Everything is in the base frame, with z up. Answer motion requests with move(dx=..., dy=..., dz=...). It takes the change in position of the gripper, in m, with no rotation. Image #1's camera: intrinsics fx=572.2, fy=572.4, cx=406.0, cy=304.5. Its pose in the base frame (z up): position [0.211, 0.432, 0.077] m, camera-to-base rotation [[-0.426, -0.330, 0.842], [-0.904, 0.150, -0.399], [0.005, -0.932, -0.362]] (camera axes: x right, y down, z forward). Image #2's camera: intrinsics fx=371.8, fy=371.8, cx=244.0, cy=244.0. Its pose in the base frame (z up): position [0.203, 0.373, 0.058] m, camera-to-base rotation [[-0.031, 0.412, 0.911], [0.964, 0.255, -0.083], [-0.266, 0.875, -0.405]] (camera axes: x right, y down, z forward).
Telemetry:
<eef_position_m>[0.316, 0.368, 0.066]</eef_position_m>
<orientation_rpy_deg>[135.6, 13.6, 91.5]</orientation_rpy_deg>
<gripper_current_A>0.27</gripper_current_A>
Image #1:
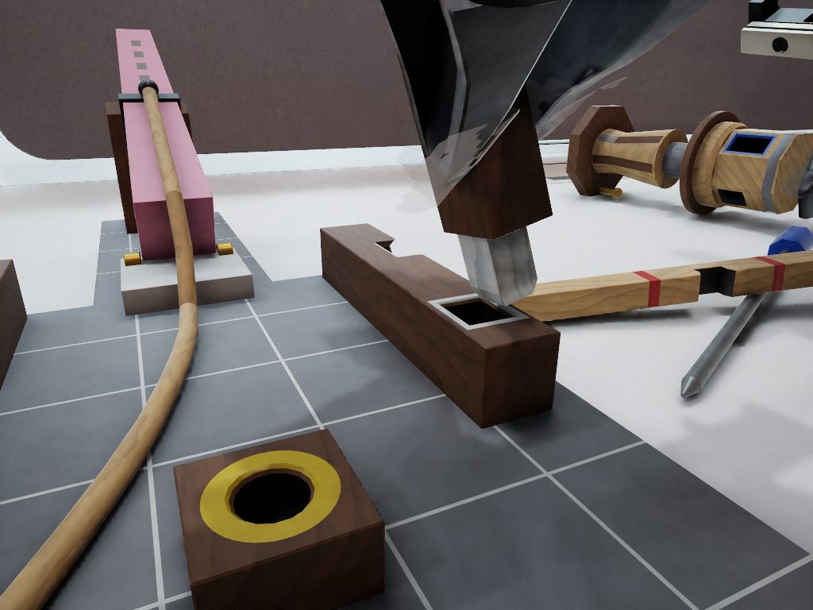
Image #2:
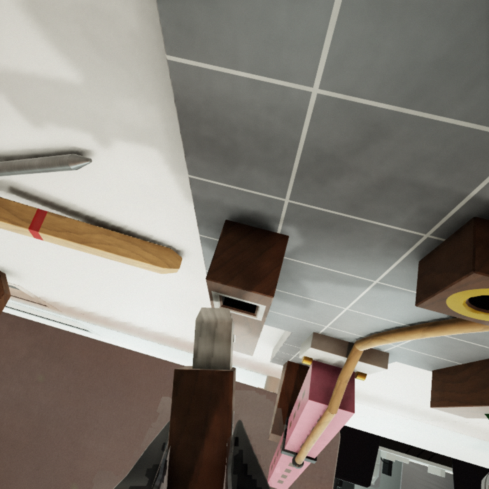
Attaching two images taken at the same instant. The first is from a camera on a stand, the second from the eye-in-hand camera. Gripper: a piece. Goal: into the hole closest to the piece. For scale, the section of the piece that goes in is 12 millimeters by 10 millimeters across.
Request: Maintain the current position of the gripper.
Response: move(dx=0.000, dy=0.000, dz=0.000)
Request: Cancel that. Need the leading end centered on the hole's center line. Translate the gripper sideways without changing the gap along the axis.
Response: move(dx=0.003, dy=0.006, dz=0.000)
